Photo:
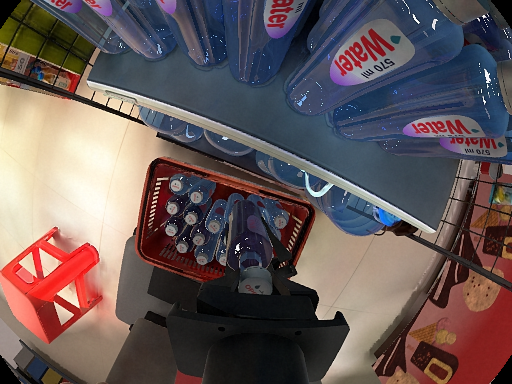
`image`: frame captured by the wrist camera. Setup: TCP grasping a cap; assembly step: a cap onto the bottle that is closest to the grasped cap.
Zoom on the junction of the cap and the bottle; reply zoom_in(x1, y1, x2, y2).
zoom_in(200, 220, 300, 320)
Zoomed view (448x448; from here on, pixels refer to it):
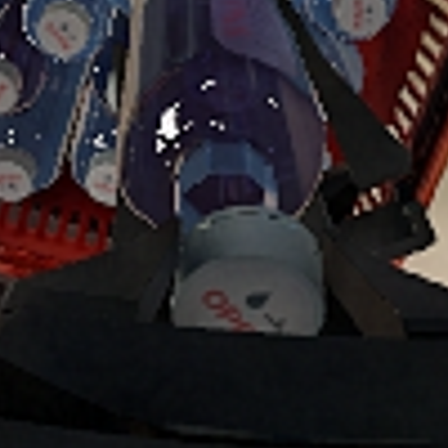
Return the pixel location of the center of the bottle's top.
[226, 211]
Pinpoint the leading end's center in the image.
[249, 265]
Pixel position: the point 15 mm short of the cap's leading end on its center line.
[248, 303]
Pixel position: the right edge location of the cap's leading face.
[321, 259]
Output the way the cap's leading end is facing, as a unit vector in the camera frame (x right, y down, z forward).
[0.01, -0.17, 0.99]
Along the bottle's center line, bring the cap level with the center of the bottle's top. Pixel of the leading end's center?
[240, 201]
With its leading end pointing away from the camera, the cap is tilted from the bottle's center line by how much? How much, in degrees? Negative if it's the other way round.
+1
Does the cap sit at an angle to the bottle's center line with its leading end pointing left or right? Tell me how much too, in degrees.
Right, 5 degrees
